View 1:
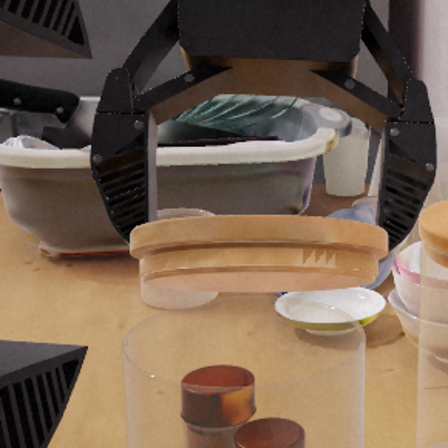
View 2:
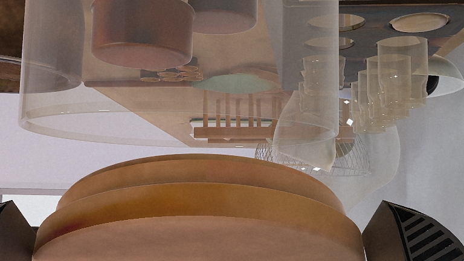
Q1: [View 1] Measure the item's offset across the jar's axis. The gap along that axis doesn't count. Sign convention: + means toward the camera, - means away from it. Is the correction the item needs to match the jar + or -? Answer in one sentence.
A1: The correction is -.
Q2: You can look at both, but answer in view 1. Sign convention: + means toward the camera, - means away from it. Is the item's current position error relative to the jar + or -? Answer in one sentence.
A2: The error is +.
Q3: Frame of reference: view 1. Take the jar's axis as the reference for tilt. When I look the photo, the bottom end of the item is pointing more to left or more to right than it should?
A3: left
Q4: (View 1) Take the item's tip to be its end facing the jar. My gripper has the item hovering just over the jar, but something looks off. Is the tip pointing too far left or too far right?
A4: Too far left.
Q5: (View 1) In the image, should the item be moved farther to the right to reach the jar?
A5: No
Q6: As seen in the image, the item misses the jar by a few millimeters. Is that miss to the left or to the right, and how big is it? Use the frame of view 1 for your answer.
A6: To the right, 6.4 mm
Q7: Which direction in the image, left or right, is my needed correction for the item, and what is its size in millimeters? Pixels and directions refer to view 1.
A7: Left, 6.4 mm
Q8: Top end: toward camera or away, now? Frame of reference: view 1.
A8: away
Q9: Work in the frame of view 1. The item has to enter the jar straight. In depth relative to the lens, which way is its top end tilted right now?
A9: Away from the lens
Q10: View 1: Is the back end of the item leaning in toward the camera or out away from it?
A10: away
